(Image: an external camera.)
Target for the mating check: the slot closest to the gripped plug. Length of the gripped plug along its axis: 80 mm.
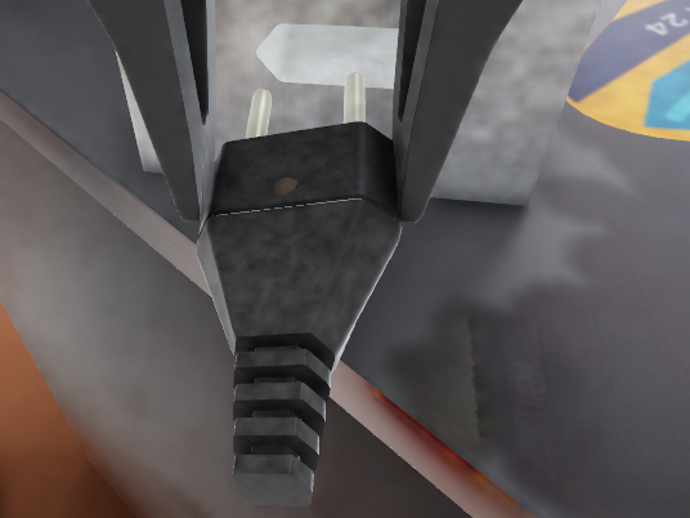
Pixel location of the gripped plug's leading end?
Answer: [308, 84]

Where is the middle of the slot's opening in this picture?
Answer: [342, 56]

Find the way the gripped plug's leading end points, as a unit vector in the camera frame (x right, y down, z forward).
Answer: [0.15, -0.68, 0.72]

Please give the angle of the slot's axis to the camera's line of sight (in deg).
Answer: 39

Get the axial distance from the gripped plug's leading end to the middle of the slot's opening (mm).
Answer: 4

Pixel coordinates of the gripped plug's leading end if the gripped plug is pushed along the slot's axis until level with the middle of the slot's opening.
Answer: [309, 72]

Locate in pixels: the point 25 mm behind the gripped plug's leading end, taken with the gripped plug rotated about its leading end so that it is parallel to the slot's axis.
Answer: [293, 175]

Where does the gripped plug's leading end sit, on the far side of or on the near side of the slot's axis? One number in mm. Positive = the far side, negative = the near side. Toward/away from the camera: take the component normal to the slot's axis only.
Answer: 5

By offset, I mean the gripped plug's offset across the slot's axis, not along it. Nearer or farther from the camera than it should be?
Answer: farther

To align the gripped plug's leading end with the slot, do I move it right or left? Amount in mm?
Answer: 6 mm right

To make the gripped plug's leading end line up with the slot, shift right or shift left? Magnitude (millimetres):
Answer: 6 mm right

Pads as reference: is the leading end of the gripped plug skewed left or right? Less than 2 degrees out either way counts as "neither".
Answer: neither

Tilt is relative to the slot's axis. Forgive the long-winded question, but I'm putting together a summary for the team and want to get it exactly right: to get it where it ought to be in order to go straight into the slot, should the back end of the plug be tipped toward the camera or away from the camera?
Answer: Away

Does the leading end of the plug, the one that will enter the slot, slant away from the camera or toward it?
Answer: away

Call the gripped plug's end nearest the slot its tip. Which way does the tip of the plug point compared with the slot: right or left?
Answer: Left

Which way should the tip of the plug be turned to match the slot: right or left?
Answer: Right
